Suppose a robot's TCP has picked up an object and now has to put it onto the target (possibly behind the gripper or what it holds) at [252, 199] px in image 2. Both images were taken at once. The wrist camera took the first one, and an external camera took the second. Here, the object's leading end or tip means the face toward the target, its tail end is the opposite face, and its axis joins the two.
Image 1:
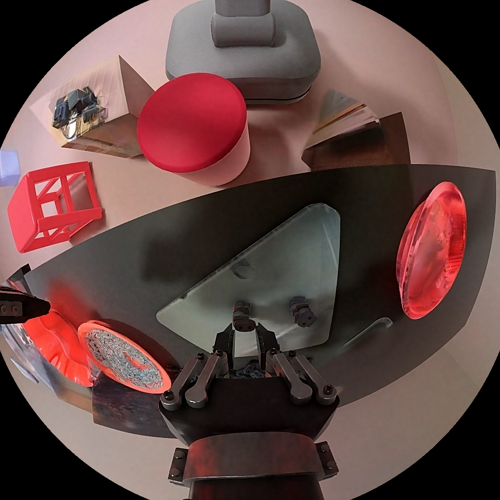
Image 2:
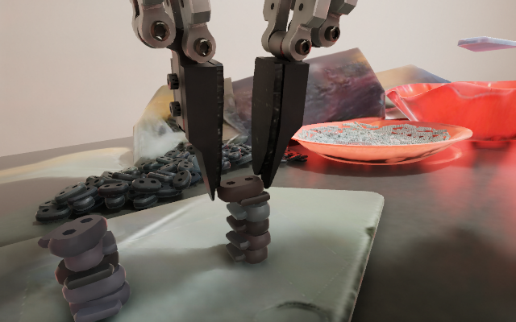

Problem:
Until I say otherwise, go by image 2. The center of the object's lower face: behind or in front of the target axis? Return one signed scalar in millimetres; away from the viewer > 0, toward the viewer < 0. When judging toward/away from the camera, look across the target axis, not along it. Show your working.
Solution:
Image 2: leading end at [241, 195], target at [252, 199]
Image 1: leading end at [245, 323], target at [238, 322]
Let g be the gap along the axis, d the offset away from image 2's camera, and s the offset to the right in image 2
s ≈ -5.1 mm
In image 2 it looks 2.3 mm out along the axis: 0.92 g + 0.39 d + 0.01 s = 2.3
In image 1 it looks 0.8 mm out along the axis: 0.65 g + 0.71 d - 0.26 s = 0.8
Solving: g = 4.7 mm, d = -5.0 mm
Answer: -5.0
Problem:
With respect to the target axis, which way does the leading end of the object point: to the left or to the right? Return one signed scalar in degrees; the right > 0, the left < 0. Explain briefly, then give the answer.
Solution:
Leading end at [241, 195]
10 mm back along its center line: [239, 175]
If it were straight, that would be at [239, 175]
The difference has a component of 0.2 px to the left
At about 2.19 px/mm, that's 0.2 / 2.19 = 0.1 mm
Its tail end leans asin(0.1 / 10) = 1° that way, so its leading end points to the right
Answer: 1
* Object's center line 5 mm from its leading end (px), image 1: [245, 326]
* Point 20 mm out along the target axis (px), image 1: [238, 335]
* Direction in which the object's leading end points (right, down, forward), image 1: [-0.06, -0.31, 0.95]
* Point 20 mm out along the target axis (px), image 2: [249, 160]
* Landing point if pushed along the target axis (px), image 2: [241, 204]
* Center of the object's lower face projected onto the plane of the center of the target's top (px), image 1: [244, 320]
